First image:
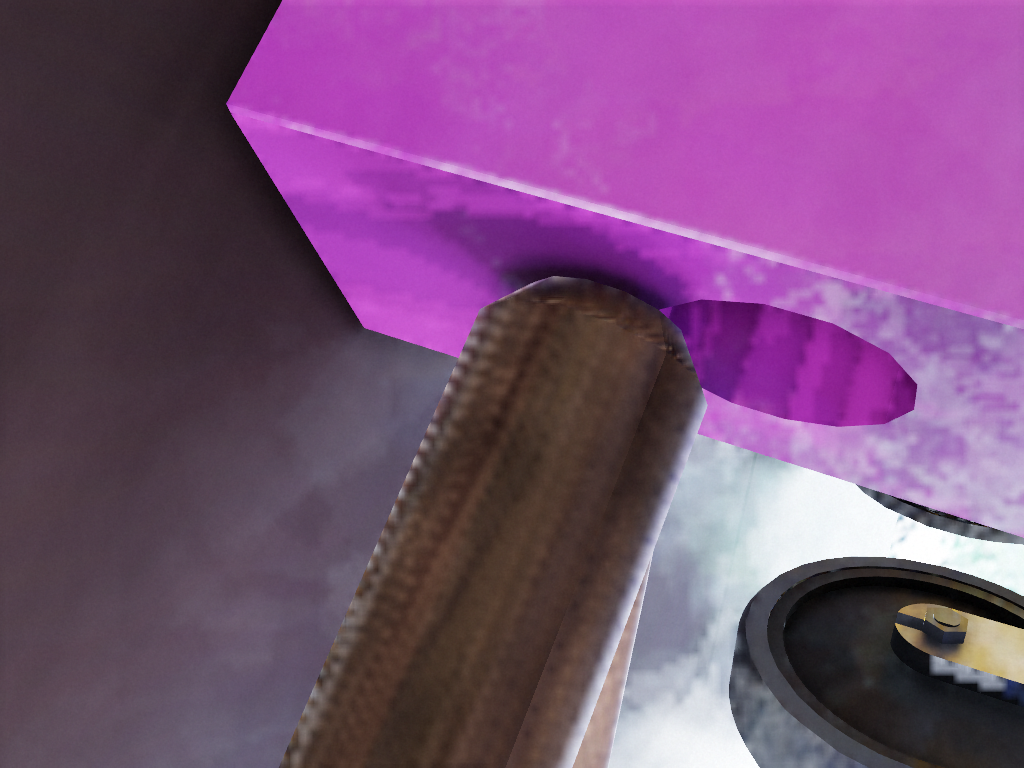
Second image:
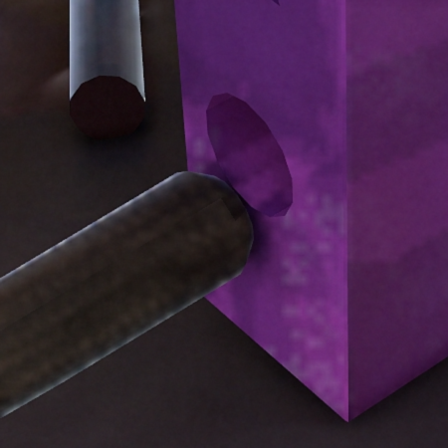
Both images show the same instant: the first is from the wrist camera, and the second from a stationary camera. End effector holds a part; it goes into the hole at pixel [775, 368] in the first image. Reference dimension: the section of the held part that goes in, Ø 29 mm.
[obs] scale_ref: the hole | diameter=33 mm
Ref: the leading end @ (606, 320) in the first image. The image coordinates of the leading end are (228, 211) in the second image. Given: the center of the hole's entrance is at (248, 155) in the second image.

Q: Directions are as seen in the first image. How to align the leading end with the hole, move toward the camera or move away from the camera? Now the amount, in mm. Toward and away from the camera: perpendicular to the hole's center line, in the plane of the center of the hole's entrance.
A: Away, 4.7 mm
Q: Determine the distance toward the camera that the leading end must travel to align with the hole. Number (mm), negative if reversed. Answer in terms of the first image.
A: -4.7
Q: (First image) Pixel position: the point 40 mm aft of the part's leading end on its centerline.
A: (476, 641)
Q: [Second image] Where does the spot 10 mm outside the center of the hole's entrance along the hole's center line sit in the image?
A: (215, 174)
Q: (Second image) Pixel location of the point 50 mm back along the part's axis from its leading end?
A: (59, 313)
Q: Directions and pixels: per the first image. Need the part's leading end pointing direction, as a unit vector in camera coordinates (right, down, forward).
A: [0.38, -0.88, 0.28]
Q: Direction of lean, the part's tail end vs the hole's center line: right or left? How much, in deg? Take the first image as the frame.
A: Left, 2°
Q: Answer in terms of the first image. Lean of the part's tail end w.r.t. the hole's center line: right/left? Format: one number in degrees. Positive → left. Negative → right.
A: +2
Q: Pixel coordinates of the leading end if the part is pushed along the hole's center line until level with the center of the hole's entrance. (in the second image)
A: (237, 206)
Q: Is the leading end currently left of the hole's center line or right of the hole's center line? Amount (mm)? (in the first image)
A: Left, 20.8 mm
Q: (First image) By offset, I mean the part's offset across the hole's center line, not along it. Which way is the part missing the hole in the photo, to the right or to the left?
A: It's missing it to the left.
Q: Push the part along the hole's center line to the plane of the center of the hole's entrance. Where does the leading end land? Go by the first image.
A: (614, 300)
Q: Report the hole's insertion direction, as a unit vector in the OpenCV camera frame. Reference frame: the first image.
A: [0.35, -0.89, 0.29]
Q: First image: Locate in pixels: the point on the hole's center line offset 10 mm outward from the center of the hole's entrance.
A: (752, 443)
